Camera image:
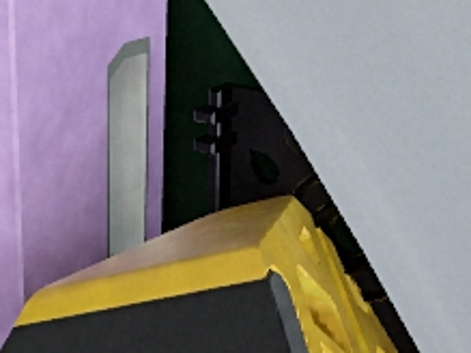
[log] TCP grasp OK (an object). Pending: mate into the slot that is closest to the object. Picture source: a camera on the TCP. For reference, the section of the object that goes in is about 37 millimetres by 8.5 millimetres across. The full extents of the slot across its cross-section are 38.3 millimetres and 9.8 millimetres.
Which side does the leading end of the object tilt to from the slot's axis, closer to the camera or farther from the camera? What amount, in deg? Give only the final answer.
0°
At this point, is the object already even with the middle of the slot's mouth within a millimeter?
no
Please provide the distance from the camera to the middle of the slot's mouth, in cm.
16.7 cm
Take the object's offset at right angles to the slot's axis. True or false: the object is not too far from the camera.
True
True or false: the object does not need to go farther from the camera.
False
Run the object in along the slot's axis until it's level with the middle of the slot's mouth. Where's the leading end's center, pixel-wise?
[101, 176]
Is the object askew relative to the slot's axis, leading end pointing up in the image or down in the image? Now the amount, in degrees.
1° down
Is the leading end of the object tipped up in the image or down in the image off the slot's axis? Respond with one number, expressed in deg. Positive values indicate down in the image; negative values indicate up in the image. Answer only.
1
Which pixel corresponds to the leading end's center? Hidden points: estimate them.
[208, 206]
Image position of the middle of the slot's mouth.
[127, 171]
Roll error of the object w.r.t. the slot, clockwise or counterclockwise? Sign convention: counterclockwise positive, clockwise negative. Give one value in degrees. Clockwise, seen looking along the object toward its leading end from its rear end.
1
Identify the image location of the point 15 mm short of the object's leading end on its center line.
[296, 229]
